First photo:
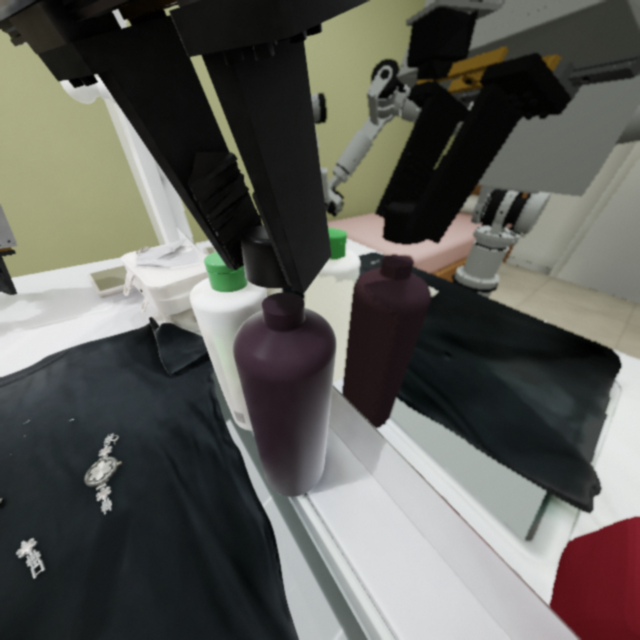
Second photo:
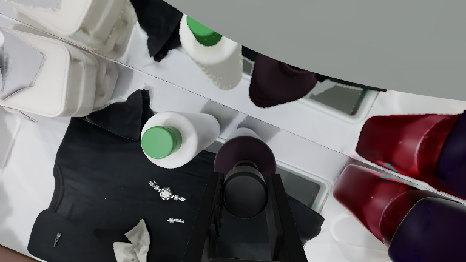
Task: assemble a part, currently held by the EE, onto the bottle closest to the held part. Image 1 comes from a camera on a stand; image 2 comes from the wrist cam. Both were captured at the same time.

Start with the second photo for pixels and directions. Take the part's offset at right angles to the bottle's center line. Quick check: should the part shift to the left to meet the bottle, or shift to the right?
It should shift to the right.
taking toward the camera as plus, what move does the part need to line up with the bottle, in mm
+1.5 mm
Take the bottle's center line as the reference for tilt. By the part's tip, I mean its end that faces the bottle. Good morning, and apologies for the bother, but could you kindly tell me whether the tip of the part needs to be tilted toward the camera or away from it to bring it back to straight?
Toward
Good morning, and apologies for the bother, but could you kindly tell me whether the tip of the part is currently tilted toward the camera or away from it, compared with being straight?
Away
